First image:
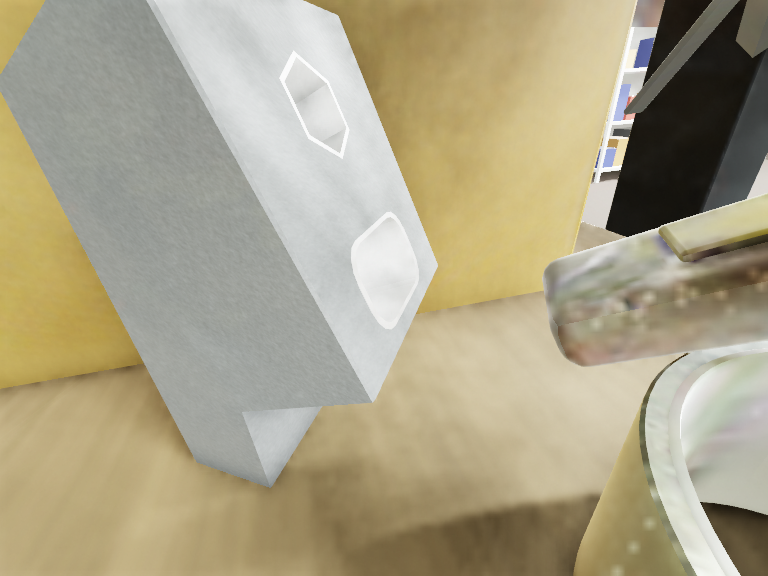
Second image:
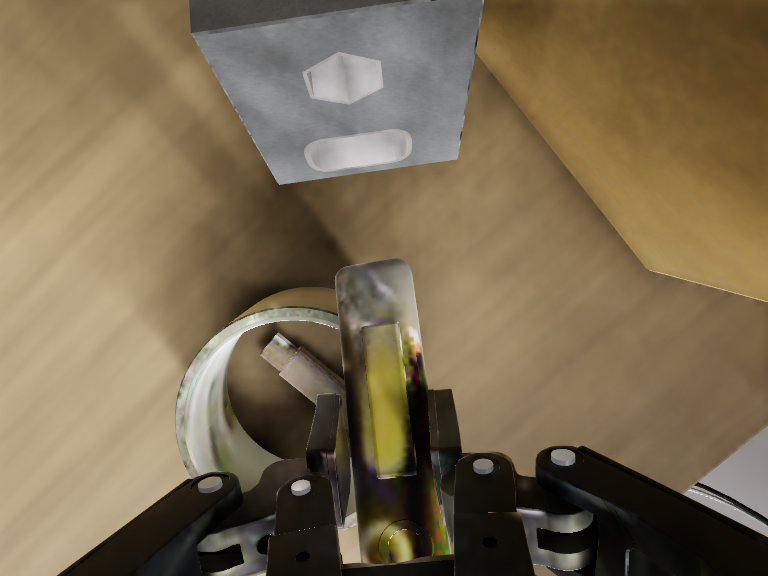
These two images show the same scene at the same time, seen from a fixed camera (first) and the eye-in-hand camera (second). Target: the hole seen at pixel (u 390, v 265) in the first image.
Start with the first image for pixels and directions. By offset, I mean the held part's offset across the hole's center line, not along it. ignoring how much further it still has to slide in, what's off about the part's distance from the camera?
it's too far

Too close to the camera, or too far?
Too far.

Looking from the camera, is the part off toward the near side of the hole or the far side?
Far side

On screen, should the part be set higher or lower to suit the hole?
higher

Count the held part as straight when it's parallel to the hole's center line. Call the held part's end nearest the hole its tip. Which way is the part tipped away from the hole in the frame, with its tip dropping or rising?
dropping

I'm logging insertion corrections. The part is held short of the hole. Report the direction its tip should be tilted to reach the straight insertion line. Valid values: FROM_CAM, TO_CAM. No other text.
TO_CAM
